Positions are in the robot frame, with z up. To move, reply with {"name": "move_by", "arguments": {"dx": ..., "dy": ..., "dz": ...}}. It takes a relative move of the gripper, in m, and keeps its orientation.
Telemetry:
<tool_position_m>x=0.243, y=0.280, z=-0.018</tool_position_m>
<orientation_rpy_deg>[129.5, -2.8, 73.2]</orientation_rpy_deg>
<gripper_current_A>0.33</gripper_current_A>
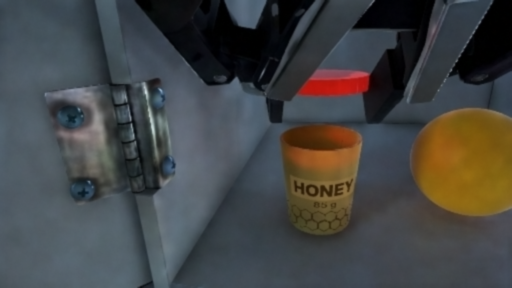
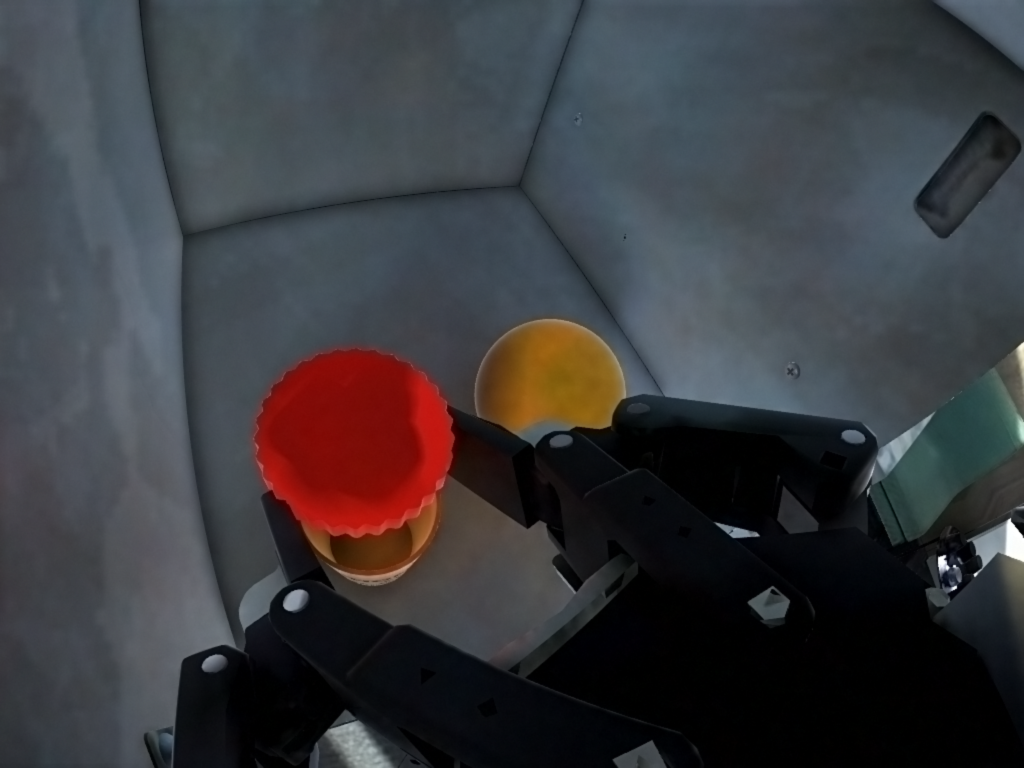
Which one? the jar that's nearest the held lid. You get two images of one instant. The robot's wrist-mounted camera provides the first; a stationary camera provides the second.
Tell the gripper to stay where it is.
{"name": "move_by", "arguments": {"dx": 0.000, "dy": 0.000, "dz": 0.000}}
